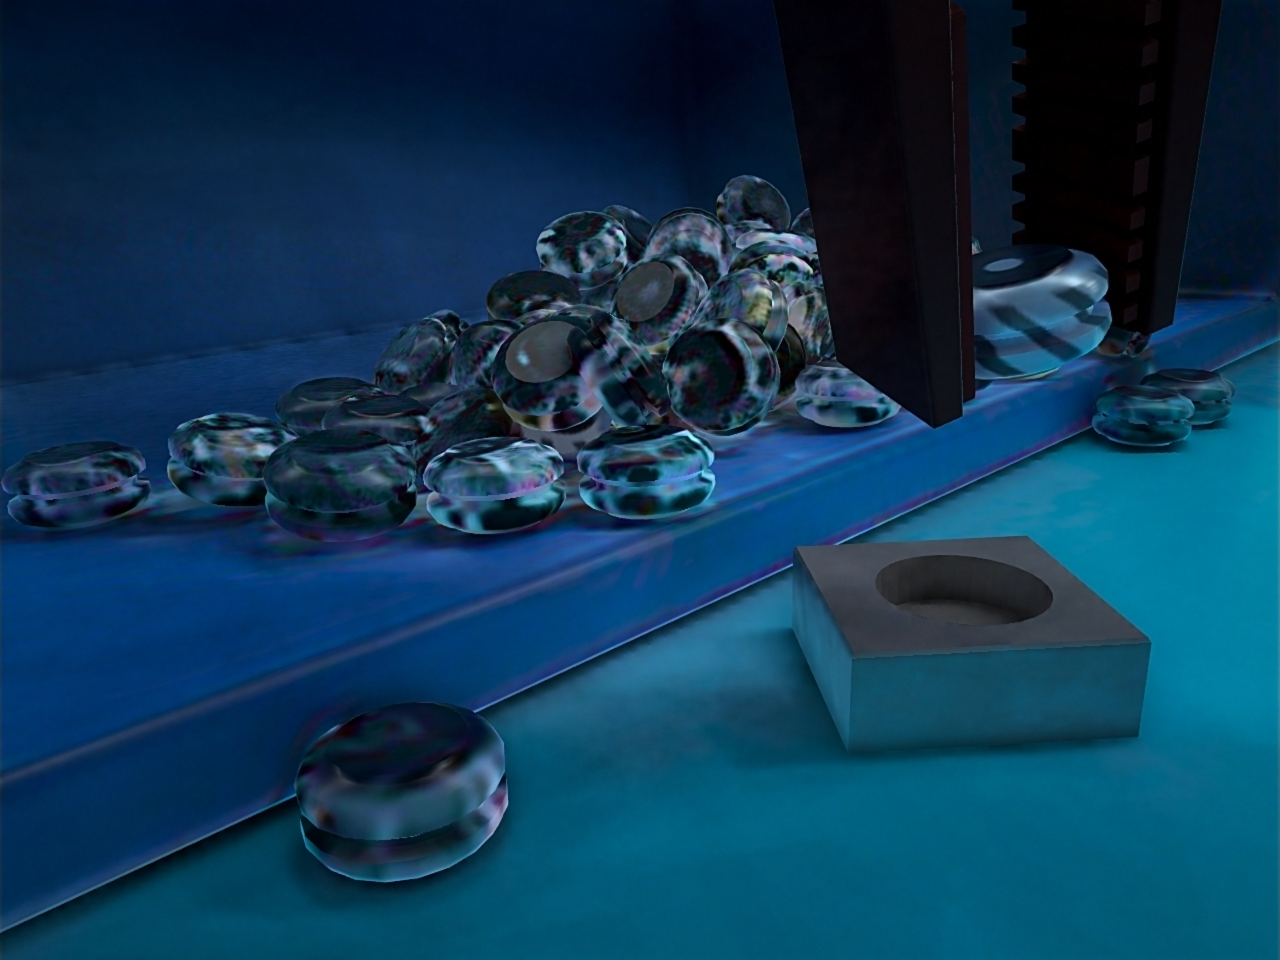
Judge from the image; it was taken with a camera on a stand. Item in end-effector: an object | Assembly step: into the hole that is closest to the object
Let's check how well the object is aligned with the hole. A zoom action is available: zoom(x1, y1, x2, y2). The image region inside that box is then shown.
zoom(610, 110, 1280, 780)
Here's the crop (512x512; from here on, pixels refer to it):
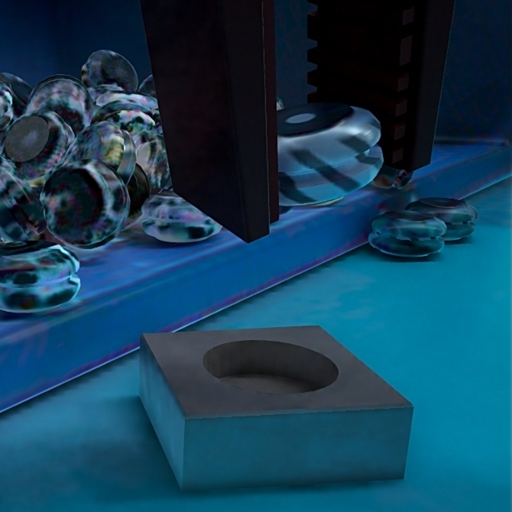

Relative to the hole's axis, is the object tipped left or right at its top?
left

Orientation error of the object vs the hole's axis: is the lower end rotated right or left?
right

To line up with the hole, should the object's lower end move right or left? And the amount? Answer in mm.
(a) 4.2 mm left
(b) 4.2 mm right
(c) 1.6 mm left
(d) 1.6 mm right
a

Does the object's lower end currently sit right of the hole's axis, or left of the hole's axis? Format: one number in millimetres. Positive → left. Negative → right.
-4.2

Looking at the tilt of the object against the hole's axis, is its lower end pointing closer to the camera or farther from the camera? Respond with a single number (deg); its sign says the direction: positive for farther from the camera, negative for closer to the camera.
11.2

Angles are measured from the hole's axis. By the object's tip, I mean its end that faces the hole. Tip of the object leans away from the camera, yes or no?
Yes

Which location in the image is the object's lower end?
[309, 187]

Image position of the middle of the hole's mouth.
[268, 364]

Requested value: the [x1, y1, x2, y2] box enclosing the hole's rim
[202, 340, 338, 393]

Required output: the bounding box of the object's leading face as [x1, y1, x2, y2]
[247, 164, 375, 213]

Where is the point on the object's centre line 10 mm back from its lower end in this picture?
[302, 129]

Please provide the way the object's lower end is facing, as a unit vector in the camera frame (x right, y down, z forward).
[0.27, 0.87, 0.40]

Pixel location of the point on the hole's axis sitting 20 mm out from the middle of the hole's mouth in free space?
[276, 257]

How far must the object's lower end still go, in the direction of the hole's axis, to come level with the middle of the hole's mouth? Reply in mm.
32.3 mm

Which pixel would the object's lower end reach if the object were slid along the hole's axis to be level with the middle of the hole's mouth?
[293, 367]

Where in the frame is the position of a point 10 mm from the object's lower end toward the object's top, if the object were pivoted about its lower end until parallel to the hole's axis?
[314, 126]
